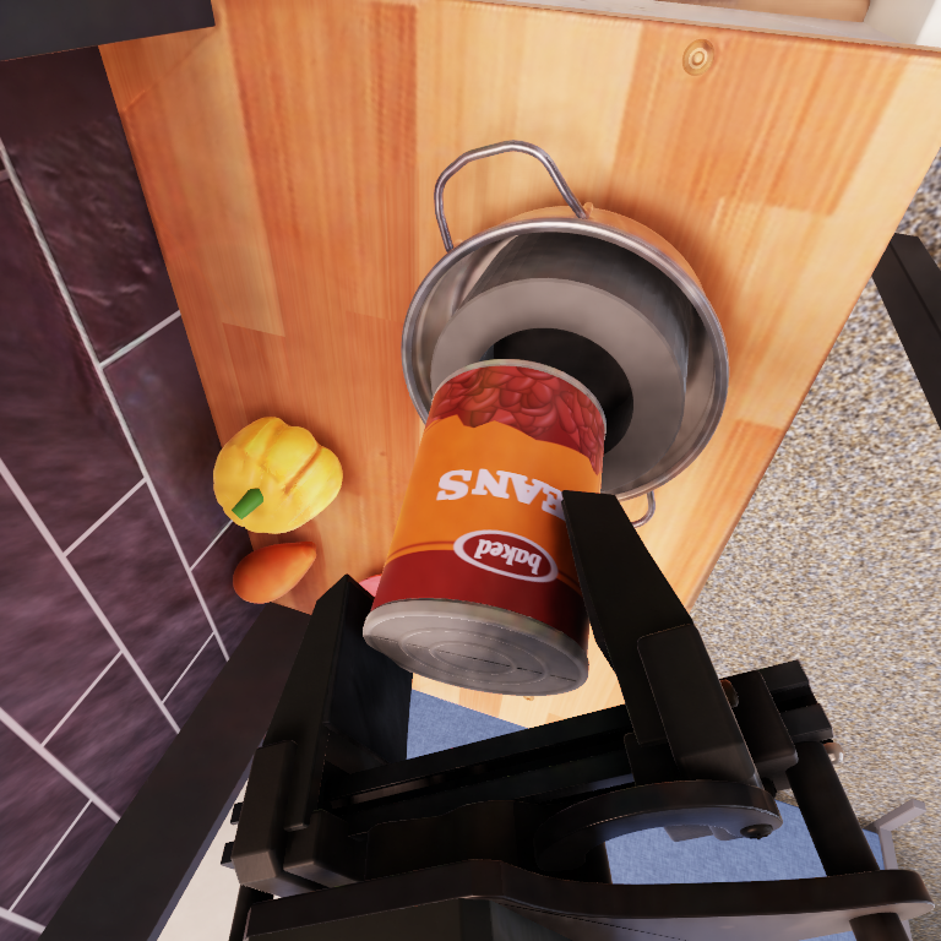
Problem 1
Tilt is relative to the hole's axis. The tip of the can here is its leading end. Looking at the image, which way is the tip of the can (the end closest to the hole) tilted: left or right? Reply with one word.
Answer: left
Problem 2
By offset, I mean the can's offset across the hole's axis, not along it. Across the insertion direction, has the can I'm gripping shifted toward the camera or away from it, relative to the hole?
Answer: It has shifted toward the camera.
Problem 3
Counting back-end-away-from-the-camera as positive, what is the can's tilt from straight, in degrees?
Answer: 11.0 degrees
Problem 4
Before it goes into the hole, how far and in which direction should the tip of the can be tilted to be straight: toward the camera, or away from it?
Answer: 11.0° away from the camera
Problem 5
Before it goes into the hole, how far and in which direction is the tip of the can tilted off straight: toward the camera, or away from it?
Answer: 11.0° toward the camera
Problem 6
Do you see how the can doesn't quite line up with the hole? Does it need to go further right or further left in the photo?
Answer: It needs to go further right.
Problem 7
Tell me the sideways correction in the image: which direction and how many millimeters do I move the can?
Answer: Right, 6 mm
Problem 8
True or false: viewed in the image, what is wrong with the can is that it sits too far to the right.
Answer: False
